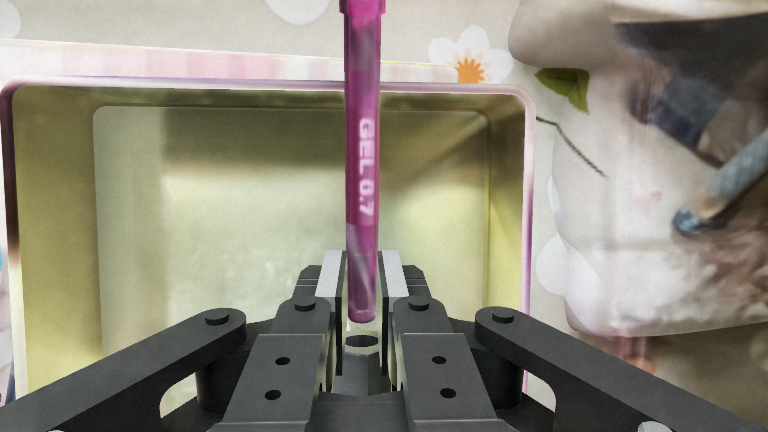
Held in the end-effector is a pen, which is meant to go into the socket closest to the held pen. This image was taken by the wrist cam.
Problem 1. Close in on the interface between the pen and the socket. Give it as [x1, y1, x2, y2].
[290, 230, 450, 390]
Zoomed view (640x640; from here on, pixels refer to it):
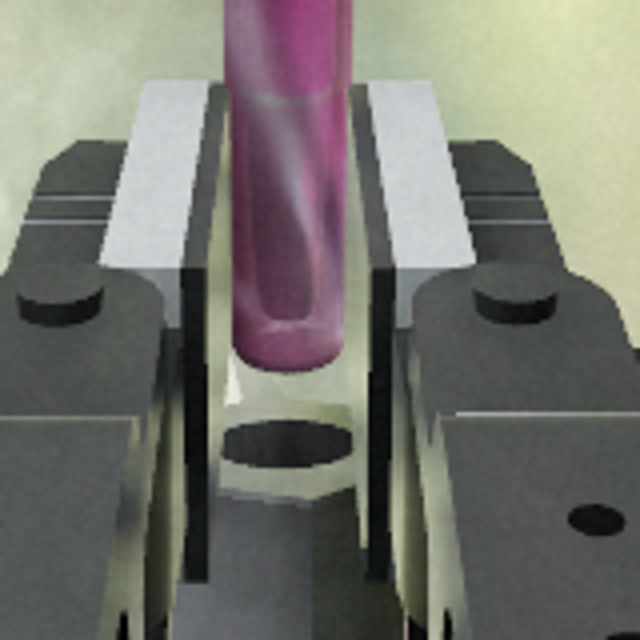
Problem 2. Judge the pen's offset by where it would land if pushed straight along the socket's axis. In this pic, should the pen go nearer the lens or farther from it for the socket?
Nearer
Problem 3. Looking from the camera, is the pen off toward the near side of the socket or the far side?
Far side
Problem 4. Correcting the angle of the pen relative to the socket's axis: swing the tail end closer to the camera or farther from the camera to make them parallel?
Farther
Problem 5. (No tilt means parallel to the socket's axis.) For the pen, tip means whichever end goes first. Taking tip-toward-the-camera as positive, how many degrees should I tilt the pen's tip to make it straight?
14 degrees
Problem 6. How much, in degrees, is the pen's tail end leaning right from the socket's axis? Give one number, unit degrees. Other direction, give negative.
0
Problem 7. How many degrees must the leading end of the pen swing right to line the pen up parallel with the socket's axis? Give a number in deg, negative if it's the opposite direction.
0
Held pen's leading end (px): (287, 353)
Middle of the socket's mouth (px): (285, 443)
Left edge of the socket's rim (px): (211, 444)
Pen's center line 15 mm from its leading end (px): (288, 186)
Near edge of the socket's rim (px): (285, 469)
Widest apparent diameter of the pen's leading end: 115 px
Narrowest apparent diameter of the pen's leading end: 59 px
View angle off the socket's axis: 71°
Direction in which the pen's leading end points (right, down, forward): [-0.02, 0.95, 0.32]
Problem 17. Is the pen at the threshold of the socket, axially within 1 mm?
No
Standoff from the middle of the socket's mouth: 6.9 mm
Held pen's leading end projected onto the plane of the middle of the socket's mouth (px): (287, 435)
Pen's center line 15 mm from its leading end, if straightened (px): (287, 172)
